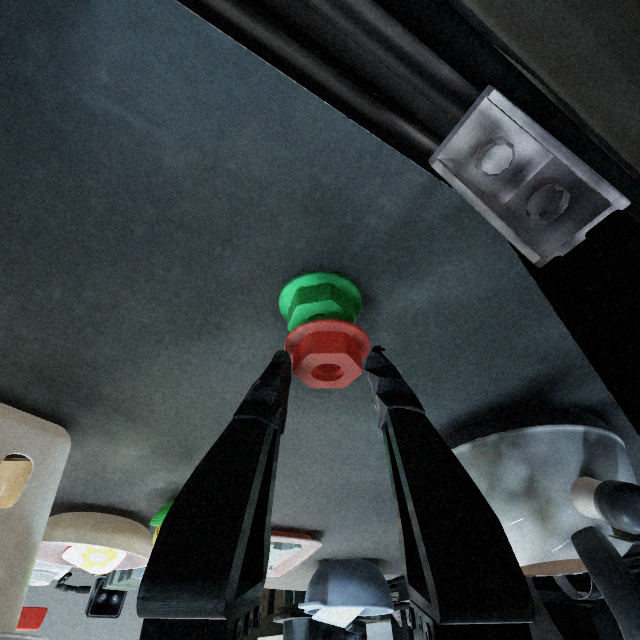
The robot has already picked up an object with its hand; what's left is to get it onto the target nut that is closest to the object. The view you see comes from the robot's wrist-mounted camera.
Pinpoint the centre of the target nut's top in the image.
(320, 324)
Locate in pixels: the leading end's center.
(327, 345)
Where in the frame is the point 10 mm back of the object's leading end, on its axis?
(327, 366)
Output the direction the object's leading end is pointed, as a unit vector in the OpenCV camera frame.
[-0.01, -0.75, 0.66]
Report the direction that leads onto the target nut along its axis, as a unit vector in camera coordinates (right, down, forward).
[-0.01, -0.71, 0.70]
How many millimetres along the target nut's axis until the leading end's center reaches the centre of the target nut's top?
3.5 mm
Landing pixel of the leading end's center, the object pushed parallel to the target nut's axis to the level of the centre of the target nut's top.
(326, 339)
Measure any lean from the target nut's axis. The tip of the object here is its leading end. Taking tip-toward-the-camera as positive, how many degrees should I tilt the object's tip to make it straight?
-3 degrees
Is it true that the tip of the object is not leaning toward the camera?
No
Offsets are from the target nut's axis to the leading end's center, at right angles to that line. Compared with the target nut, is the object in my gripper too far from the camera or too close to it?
It's too far from the camera.
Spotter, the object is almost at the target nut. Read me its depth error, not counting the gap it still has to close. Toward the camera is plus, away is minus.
-8.7 mm
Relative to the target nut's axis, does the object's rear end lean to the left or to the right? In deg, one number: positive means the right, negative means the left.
0
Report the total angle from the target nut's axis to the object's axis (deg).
3°
